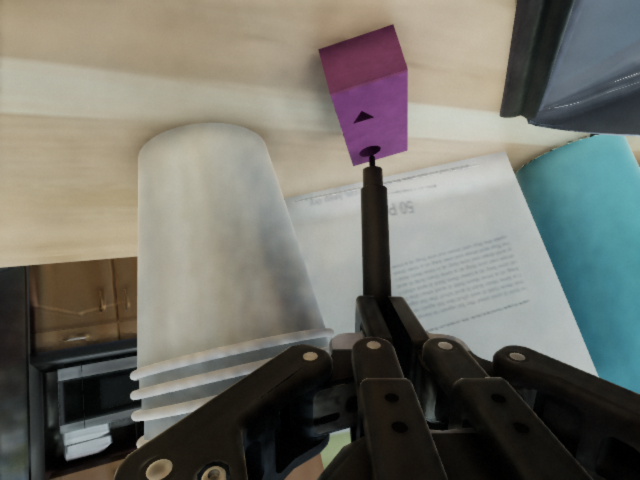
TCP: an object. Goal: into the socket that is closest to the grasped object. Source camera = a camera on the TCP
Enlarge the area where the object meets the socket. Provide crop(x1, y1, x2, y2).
crop(320, 130, 420, 230)
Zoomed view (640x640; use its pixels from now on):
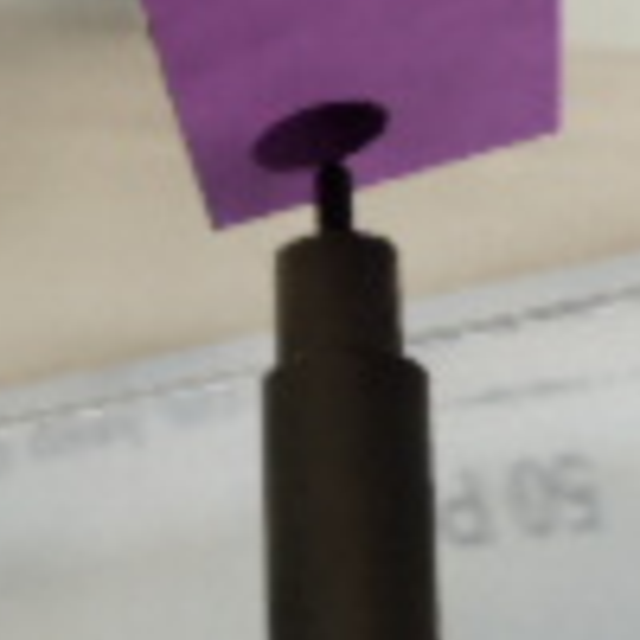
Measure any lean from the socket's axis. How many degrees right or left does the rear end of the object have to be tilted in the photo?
12.2° right.
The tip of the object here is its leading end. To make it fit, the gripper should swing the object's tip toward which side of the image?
Left
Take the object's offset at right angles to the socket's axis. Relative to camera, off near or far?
Far
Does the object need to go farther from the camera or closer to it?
Closer to the camera, by 2 mm.
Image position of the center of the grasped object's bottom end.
(332, 161)
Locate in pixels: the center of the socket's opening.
(319, 136)
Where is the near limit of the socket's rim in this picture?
(311, 106)
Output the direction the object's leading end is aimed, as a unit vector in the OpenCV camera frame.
[0.00, -0.97, 0.25]
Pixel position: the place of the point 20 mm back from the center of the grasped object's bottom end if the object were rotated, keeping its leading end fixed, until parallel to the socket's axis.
(407, 433)
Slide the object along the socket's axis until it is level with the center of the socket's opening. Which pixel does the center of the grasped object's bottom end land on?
(328, 147)
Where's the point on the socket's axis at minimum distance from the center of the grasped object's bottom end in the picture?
(323, 151)
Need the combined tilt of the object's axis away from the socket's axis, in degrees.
12.5 degrees
